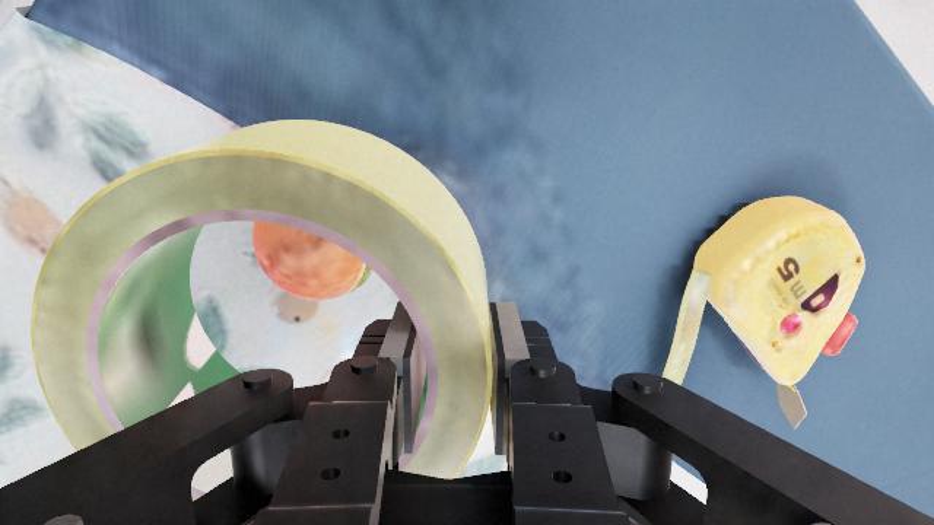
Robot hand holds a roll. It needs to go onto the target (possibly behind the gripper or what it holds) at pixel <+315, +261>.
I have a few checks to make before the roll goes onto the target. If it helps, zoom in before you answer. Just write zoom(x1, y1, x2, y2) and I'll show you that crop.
zoom(10, 15, 520, 525)
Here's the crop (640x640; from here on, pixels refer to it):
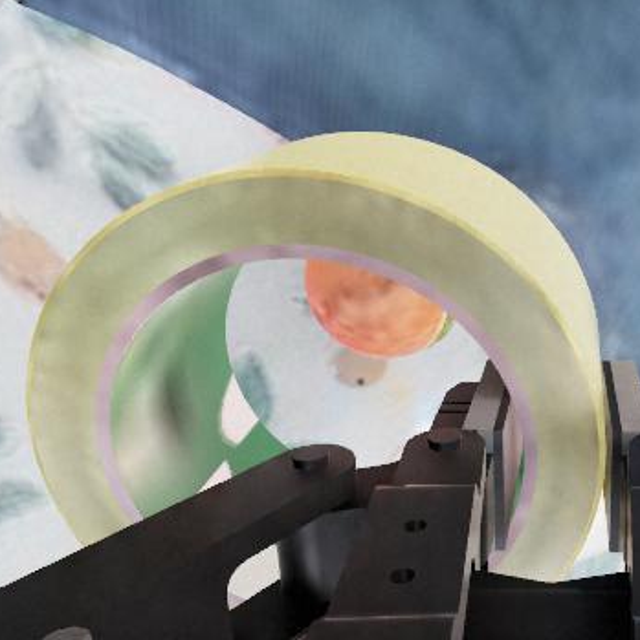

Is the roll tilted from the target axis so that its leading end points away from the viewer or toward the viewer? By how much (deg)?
0.8° away

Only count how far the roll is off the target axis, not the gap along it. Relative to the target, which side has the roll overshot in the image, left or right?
Right

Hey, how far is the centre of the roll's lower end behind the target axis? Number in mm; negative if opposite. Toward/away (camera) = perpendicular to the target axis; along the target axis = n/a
-2.8

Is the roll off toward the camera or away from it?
toward

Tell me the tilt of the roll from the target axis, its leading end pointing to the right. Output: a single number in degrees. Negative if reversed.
+10.2

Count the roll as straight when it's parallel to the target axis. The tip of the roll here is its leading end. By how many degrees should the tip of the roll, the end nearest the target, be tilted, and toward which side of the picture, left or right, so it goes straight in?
10.2° to the left
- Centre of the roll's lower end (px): (382, 352)
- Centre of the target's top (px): (383, 309)
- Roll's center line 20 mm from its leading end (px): (359, 389)
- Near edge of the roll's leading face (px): (416, 137)
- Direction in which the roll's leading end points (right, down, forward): [0.01, -0.35, 0.94]
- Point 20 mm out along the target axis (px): (378, 339)
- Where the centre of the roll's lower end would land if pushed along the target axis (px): (389, 300)
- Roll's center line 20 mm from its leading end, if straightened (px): (376, 392)
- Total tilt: 10.3°
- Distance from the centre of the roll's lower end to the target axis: 3.2 mm
